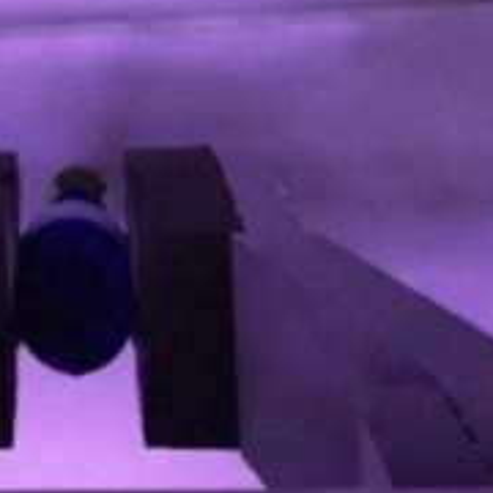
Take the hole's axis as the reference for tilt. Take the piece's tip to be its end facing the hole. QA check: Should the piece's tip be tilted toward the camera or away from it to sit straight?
The tip should be tilted 6° toward the camera.
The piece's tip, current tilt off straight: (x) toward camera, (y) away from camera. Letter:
y
